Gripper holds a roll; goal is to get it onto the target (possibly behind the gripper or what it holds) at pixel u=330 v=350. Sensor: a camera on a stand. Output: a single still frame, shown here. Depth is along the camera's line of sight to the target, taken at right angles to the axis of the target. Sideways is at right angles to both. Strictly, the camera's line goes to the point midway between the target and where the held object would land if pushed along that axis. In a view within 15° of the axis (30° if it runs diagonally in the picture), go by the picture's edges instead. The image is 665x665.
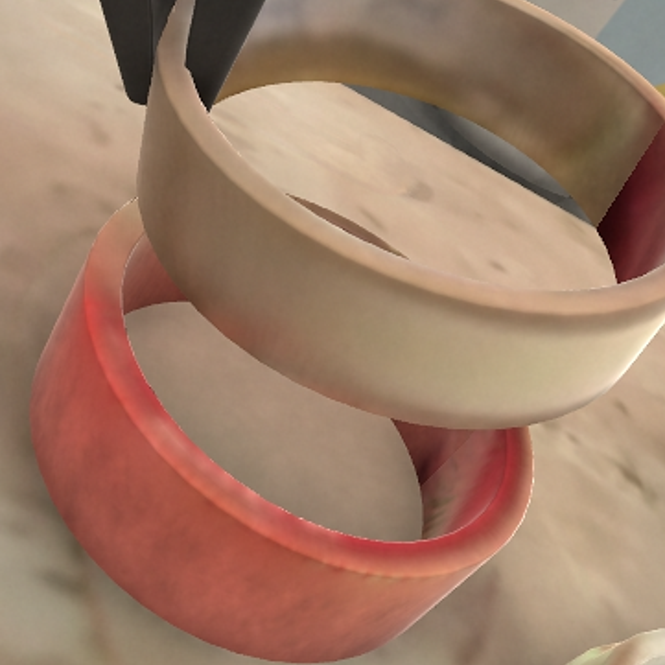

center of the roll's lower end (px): (400, 219)
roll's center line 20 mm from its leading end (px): (445, 116)
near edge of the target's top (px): (218, 507)
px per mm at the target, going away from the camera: 3.8
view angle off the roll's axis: 54°
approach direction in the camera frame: [-0.48, 0.64, 0.60]
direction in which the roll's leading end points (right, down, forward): [-0.26, 0.65, 0.71]
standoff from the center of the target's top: 16.2 mm
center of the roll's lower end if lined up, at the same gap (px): (385, 278)
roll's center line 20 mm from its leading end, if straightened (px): (472, 121)
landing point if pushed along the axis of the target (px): (350, 288)
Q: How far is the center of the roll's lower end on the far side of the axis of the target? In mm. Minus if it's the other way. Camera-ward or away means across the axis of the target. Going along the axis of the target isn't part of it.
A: 17.8
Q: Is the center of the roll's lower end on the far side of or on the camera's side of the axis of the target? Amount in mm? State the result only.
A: far side, 17.8 mm
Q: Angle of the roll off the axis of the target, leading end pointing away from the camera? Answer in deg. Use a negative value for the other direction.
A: 10
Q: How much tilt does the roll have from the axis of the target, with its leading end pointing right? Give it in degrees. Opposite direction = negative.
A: 10
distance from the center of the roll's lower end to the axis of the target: 18.2 mm
